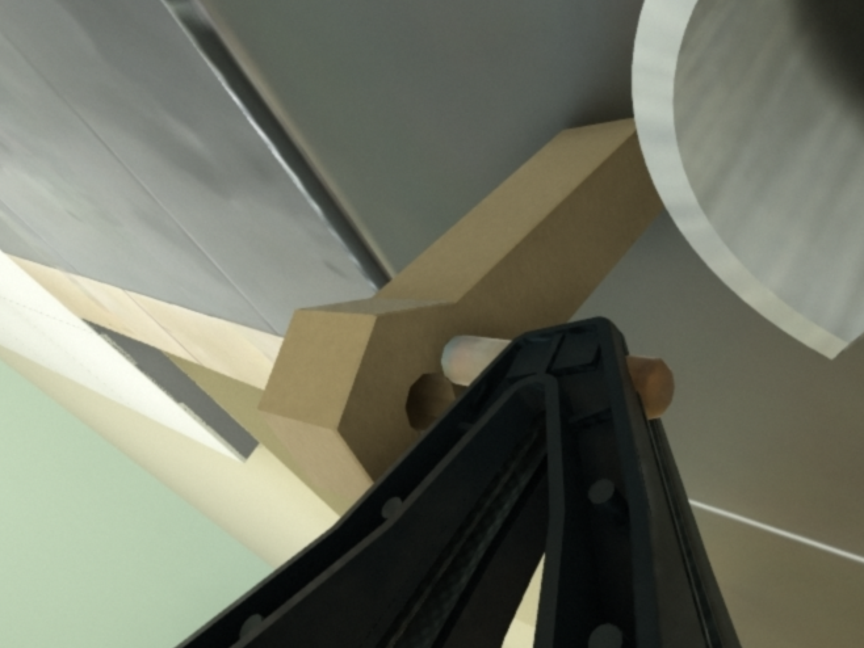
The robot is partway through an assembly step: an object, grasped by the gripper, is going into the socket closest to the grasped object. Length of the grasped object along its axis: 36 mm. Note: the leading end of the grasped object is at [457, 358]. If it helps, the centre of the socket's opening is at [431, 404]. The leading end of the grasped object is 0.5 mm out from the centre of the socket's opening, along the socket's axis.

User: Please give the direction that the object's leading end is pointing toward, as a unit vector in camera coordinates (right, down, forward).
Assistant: [-0.66, -0.06, 0.75]
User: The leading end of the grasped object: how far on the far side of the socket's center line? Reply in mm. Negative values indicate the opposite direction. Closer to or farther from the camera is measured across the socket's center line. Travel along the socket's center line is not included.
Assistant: 3.1
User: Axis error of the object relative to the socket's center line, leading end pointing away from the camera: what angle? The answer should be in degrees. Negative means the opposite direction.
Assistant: 0
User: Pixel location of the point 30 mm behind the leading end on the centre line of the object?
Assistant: [617, 382]
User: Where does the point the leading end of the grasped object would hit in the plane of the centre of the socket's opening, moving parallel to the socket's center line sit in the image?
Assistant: [454, 358]
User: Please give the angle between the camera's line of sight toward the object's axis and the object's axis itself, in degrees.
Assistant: 41°
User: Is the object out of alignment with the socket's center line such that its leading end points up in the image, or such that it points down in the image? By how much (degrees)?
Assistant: up, 1°
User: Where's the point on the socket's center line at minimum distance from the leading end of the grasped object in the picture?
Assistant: [433, 404]
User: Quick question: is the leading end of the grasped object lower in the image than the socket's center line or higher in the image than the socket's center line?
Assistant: higher
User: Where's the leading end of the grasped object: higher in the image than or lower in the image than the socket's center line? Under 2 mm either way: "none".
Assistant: higher
